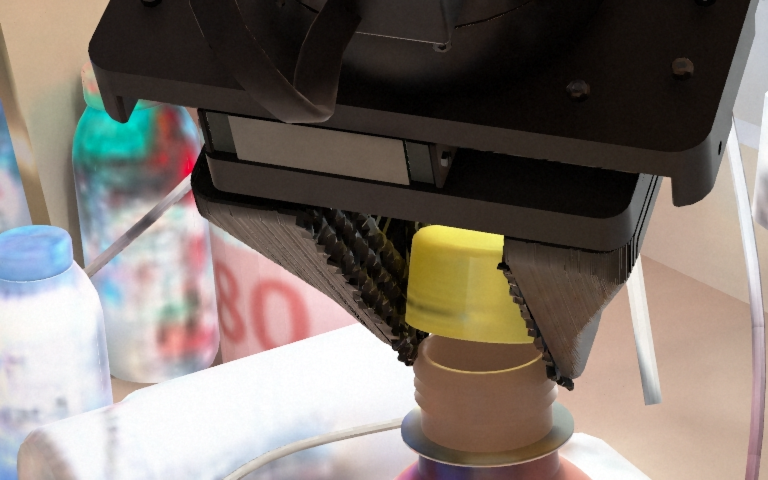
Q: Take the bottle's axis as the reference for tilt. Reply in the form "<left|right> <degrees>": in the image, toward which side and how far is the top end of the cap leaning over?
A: right 7
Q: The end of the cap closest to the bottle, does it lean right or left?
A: It leans left.
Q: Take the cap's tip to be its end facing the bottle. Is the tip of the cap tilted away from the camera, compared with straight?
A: No
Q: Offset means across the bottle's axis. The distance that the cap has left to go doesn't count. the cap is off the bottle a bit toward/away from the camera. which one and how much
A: toward, 3.4 mm
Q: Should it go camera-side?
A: No.
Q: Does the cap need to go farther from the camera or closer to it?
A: Farther from the camera, by 3.4 mm.
